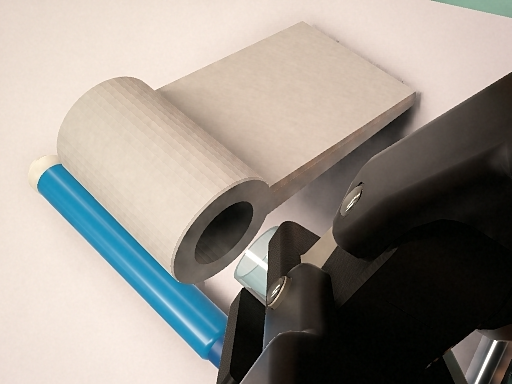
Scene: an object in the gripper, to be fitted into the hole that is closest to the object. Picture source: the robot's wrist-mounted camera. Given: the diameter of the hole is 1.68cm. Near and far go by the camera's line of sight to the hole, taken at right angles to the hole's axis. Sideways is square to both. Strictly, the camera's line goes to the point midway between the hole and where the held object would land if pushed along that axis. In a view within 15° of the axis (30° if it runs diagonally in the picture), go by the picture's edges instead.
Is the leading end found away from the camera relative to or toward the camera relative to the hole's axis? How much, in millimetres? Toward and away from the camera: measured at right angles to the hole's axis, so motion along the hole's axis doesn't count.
11 mm away
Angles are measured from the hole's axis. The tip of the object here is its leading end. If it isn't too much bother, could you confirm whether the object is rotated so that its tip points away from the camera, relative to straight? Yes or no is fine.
No
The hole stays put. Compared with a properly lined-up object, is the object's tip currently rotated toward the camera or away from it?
The tip is rotated 6° toward the camera.
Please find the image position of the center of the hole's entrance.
[224, 233]
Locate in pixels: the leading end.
[257, 252]
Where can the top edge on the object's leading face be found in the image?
[280, 226]
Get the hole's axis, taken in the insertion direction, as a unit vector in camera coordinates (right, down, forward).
[-0.69, -0.58, 0.44]
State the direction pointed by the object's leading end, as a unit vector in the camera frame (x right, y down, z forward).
[-0.73, -0.59, 0.34]
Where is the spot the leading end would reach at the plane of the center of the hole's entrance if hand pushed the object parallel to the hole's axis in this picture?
[245, 241]
